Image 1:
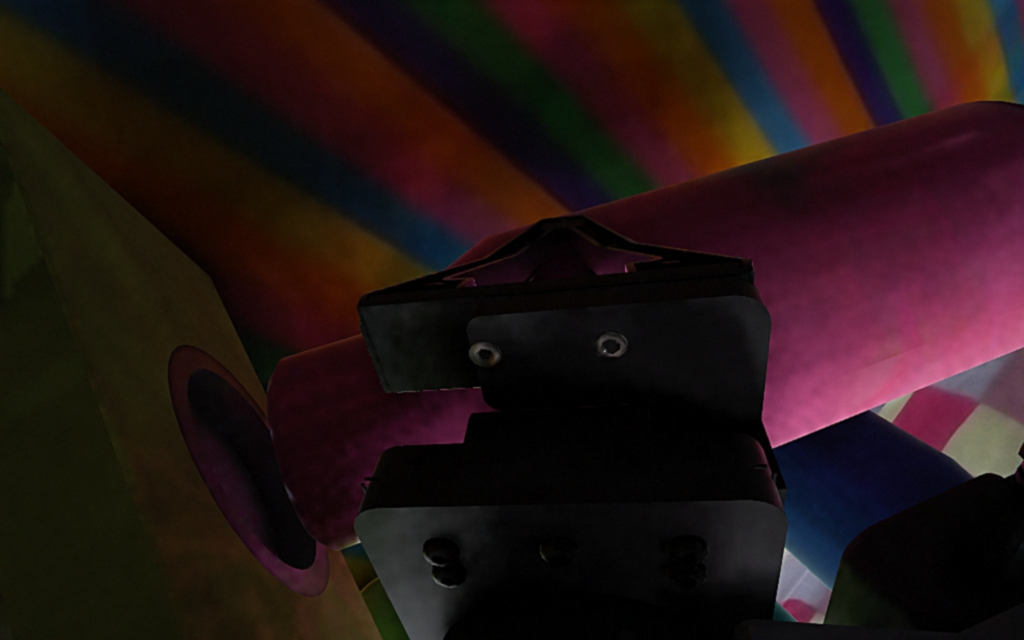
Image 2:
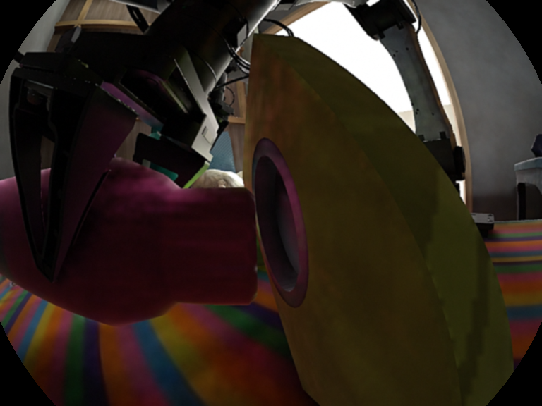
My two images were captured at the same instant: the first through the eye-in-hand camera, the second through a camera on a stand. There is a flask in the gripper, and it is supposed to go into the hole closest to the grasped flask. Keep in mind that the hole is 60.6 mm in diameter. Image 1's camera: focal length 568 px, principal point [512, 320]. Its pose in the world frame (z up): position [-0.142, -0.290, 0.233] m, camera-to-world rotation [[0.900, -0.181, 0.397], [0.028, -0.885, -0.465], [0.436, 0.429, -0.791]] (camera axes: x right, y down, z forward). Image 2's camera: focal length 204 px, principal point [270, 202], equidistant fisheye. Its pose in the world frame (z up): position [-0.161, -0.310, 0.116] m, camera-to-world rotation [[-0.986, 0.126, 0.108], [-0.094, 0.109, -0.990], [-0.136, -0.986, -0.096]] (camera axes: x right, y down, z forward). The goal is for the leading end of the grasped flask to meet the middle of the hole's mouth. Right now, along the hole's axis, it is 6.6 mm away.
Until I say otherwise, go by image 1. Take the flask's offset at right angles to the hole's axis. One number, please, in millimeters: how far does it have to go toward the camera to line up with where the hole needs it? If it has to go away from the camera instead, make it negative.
+18.2 mm
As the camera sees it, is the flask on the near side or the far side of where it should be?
the far side
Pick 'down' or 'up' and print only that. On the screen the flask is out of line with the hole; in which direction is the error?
down
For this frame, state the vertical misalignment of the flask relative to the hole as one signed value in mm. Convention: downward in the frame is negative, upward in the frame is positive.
-3.6 mm
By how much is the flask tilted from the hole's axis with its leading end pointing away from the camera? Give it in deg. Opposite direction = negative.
1.0
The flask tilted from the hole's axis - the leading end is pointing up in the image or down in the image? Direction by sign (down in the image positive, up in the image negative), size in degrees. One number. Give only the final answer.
-12.0
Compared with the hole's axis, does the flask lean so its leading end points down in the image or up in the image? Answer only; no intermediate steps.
up
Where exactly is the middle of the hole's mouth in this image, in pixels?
[257, 465]
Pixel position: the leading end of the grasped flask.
[300, 455]
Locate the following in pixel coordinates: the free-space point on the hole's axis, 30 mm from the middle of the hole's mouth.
[358, 408]
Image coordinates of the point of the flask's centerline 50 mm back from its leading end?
[457, 402]
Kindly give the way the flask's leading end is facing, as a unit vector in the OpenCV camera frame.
[-0.94, 0.30, -0.18]
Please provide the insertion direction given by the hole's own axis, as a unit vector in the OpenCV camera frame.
[-0.85, 0.49, -0.20]
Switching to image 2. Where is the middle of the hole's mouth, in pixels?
[270, 224]
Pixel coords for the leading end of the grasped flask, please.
[254, 245]
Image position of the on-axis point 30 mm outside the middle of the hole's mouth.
[203, 236]
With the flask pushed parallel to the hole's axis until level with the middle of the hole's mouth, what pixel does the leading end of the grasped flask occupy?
[267, 243]
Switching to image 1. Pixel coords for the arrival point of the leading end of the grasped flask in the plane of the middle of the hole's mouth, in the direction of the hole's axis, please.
[279, 467]
